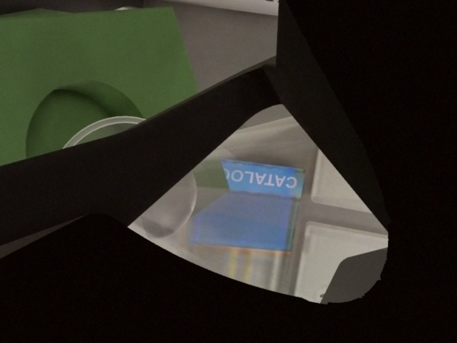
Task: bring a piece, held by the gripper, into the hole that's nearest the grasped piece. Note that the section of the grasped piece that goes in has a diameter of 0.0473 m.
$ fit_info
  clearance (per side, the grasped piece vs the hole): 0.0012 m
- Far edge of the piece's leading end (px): [191, 177]
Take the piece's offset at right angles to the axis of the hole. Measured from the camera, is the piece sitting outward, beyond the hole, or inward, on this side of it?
Outward
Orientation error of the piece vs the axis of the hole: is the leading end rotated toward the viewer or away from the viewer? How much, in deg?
Away, 22°
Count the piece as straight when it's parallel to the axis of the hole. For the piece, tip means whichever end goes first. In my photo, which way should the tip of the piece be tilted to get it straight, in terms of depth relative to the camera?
Toward the camera
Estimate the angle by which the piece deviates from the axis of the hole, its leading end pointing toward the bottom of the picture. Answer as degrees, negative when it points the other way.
-5
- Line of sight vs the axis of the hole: 37°
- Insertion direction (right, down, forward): [-0.83, 0.17, 0.54]
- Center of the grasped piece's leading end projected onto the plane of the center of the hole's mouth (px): [106, 191]
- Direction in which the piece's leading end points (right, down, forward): [-0.58, 0.06, 0.81]
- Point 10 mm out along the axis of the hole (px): [117, 147]
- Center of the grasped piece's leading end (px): [125, 188]
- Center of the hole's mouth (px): [98, 151]
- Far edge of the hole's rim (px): [152, 144]
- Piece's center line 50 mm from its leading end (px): [195, 201]
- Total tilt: 22°
